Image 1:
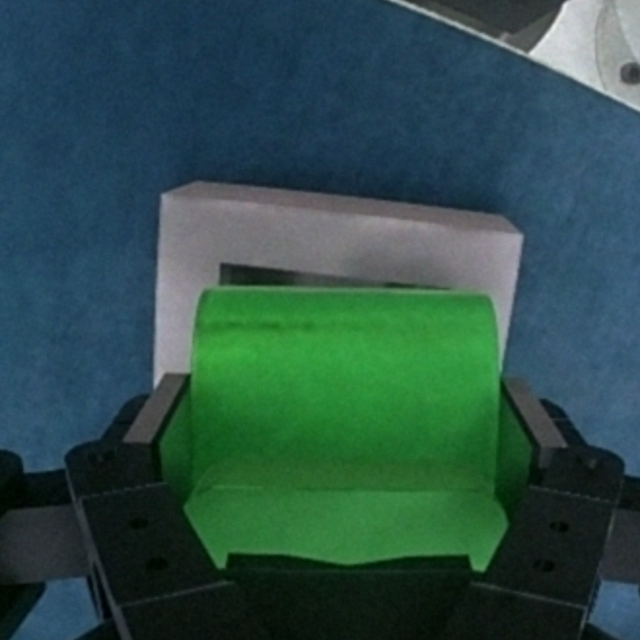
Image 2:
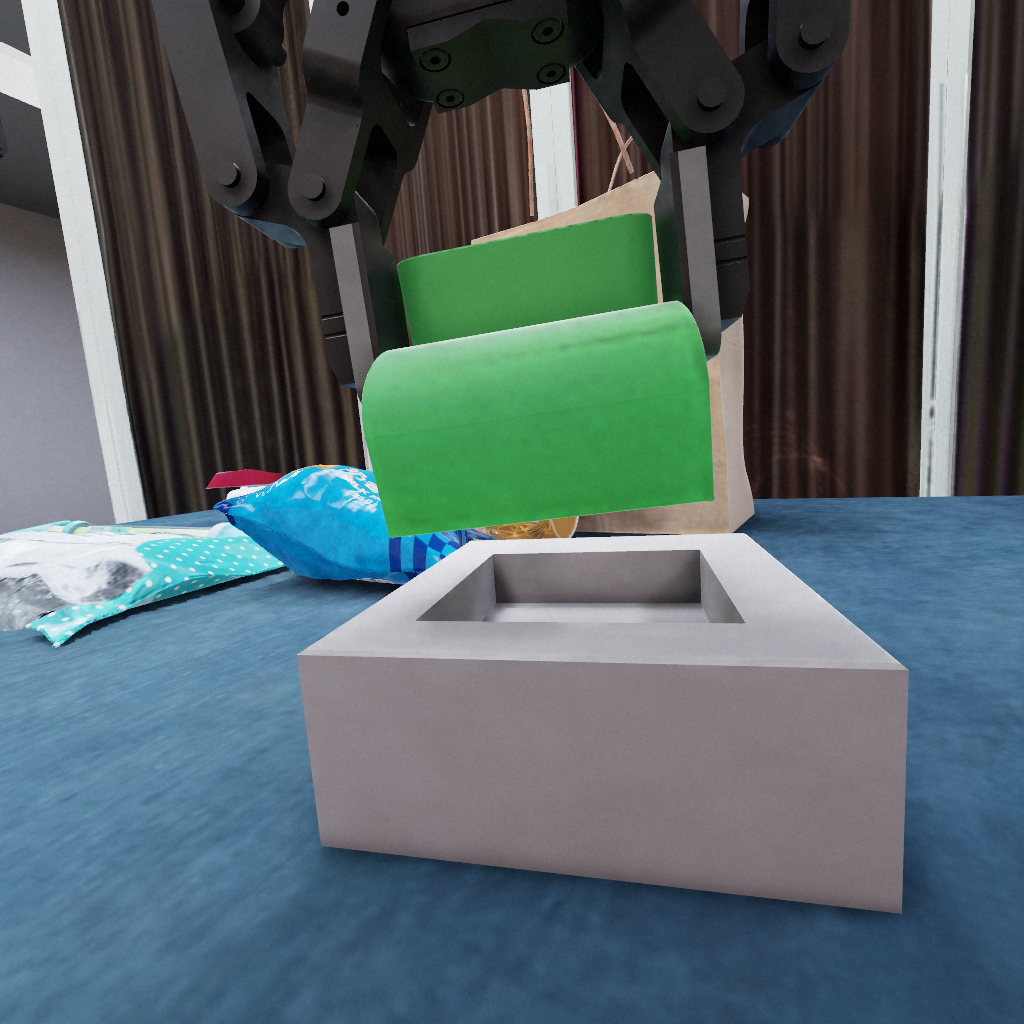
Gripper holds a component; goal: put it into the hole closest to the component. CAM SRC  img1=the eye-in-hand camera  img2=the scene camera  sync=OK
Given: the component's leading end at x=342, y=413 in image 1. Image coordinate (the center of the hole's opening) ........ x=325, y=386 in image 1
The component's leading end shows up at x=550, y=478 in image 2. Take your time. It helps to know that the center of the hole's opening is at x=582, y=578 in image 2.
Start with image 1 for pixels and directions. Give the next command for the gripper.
Tilt the component's rear end 11 degrees to the far side, pivoting on its leading end. Twist it 5 degrees clockwise, as seen from its rear end. Move the component 5.9 mm left and 4.5 mm to the far side. Then push it straight in.
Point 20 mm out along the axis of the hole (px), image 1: x=319, y=414
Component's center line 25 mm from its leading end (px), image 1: x=344, y=438
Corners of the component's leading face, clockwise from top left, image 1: x=217, y=285, x=472, y=290, x=460, y=530, x=220, y=526
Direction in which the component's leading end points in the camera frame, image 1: [-0.02, -0.08, 1.00]
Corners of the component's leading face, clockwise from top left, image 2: x=454, y=465, x=660, y=437, x=715, y=501, x=388, y=539
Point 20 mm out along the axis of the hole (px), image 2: x=578, y=501
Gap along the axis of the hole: 26.4 mm
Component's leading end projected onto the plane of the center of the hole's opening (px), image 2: x=556, y=583
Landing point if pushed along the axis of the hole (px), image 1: x=348, y=376
